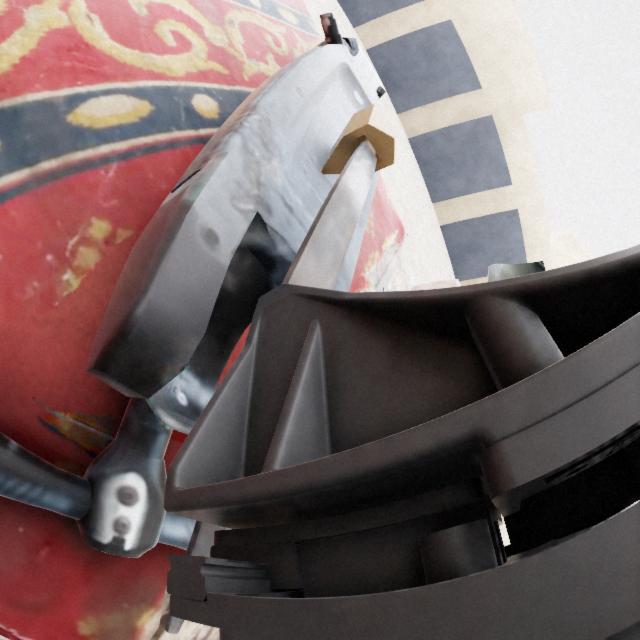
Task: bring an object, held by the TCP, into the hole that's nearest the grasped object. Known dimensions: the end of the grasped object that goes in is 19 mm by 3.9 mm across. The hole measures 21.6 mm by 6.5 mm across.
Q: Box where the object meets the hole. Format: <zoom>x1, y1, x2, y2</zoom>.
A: <zoom>300, 100, 410, 210</zoom>
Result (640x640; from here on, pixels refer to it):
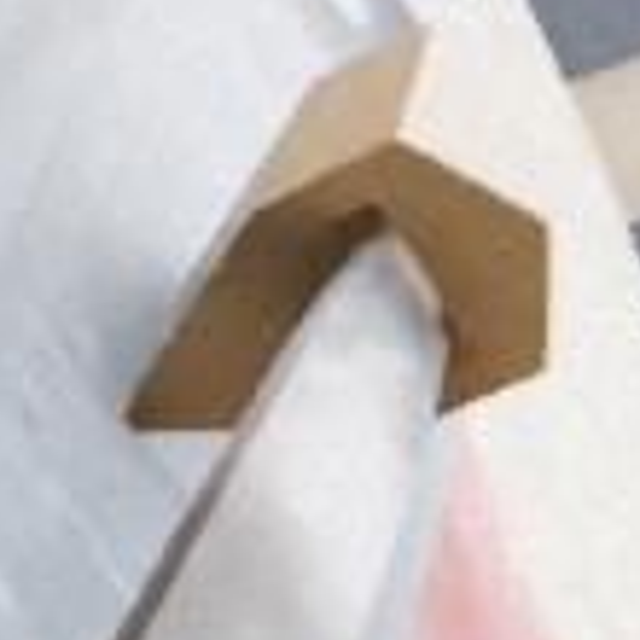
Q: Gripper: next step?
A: Tilt the object's tail end 5° to the right and 4° toward the viewer, pivoting on its leading end. Then slide it straight in.
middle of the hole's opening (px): [402, 290]
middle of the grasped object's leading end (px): [406, 294]
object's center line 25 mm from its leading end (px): [354, 405]
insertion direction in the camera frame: [0.22, -0.80, 0.55]
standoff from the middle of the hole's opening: 0.1 cm
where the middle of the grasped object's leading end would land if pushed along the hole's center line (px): [407, 290]
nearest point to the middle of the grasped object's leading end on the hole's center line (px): [401, 294]
